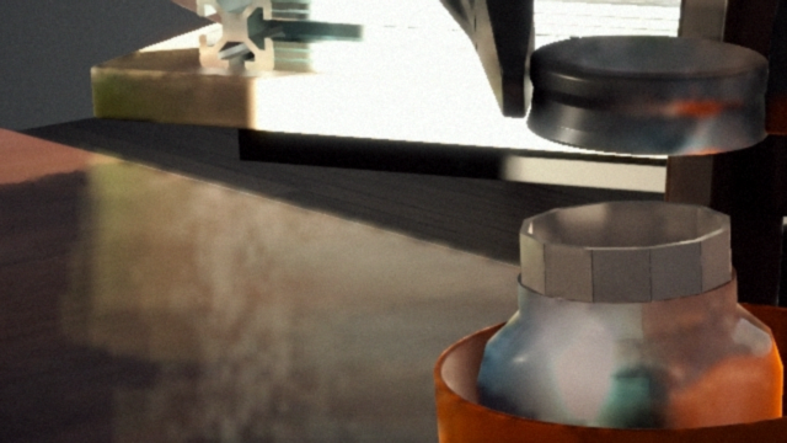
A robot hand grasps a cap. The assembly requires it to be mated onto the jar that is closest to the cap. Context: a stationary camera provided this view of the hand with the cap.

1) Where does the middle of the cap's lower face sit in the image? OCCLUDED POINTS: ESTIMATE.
(646, 128)
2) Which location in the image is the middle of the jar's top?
(625, 224)
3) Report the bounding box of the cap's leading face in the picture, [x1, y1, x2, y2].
[526, 103, 768, 156]
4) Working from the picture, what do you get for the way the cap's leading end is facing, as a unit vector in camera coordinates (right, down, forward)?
[-0.01, 0.97, 0.26]
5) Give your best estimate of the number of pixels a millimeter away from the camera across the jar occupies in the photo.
1.4
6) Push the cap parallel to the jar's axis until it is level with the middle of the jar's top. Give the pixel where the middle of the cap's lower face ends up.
(648, 197)
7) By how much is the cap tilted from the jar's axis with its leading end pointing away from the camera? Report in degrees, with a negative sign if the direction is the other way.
1
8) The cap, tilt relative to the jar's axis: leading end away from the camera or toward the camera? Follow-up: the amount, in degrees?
away, 1 degree
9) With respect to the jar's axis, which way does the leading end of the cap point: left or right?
left
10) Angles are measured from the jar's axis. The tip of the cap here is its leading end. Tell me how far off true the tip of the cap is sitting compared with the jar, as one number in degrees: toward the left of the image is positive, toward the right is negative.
4°
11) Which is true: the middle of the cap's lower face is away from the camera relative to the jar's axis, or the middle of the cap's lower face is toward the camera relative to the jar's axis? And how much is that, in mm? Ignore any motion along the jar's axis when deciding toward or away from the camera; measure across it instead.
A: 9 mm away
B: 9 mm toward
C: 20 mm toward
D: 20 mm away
D
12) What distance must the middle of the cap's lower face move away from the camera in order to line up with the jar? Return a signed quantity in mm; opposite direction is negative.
-20
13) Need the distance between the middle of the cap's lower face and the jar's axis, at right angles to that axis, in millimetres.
20 mm
